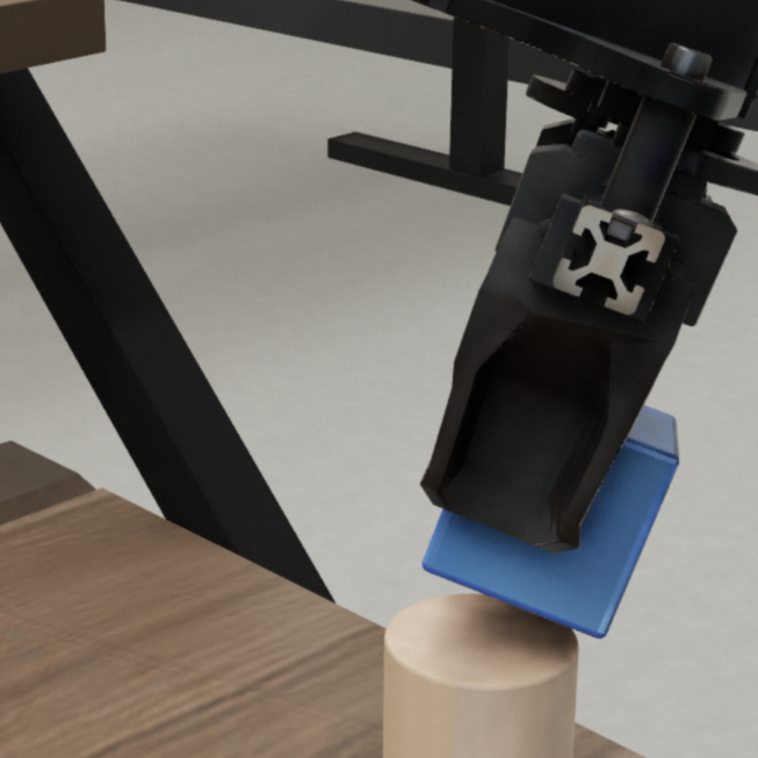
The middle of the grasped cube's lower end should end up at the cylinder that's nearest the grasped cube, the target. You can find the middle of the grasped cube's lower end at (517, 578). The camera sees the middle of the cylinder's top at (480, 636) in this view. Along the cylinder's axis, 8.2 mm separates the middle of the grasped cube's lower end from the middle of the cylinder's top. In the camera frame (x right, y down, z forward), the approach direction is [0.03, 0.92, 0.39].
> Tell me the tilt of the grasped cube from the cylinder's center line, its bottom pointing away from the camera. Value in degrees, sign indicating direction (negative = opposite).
-10

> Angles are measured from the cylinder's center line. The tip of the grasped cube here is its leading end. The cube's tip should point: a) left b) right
b

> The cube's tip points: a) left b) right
a

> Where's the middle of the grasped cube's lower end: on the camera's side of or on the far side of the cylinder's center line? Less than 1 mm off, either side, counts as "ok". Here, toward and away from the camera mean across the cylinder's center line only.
far side

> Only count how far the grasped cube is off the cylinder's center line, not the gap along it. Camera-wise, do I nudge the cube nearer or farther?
nearer

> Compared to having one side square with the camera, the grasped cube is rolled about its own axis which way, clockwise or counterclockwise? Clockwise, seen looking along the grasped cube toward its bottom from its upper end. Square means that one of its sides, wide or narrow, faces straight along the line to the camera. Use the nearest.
counterclockwise

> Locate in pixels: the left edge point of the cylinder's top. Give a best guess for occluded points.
(383, 630)

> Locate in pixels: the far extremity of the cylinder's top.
(483, 591)

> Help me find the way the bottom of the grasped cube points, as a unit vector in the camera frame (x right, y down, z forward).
[-0.31, 0.91, 0.28]

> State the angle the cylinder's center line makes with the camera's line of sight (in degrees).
61 deg

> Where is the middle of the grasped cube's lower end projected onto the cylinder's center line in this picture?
(482, 588)

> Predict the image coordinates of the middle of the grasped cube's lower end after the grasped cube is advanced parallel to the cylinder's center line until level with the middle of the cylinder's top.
(514, 626)
